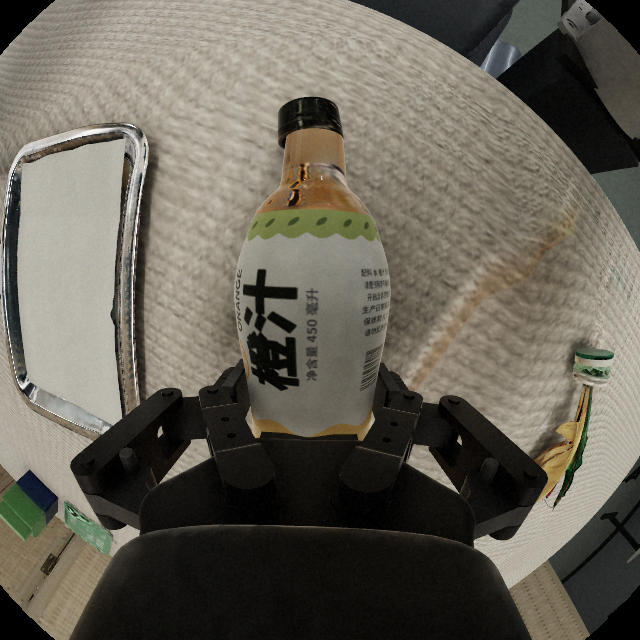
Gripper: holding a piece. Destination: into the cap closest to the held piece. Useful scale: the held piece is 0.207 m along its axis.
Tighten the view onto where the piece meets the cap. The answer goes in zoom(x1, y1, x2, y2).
zoom(160, 50, 460, 350)
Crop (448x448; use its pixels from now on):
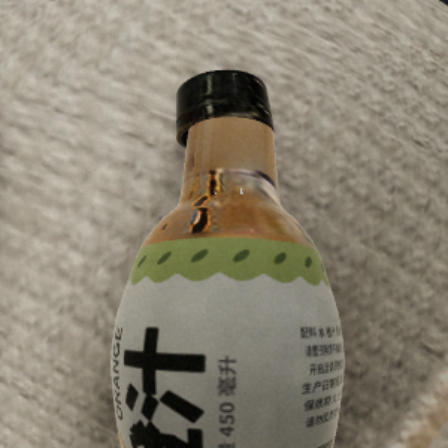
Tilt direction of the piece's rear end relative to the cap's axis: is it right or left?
Left
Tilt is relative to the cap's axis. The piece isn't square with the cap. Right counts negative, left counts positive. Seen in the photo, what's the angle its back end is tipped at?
6°
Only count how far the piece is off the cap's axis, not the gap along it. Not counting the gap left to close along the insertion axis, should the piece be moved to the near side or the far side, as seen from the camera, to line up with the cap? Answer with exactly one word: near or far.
far
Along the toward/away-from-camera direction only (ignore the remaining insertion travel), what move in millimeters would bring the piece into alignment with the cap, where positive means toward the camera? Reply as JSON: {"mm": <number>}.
{"mm": -7.0}
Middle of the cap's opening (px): [225, 136]
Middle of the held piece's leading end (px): [230, 133]
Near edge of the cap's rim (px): [223, 119]
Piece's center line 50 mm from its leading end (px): [228, 290]
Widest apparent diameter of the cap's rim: 89 px
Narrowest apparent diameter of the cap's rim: 31 px
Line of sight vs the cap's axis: 68°
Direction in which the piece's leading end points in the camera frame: [0.01, -0.97, -0.23]
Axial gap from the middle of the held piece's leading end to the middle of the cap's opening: 2.0 mm
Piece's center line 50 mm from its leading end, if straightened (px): [244, 290]
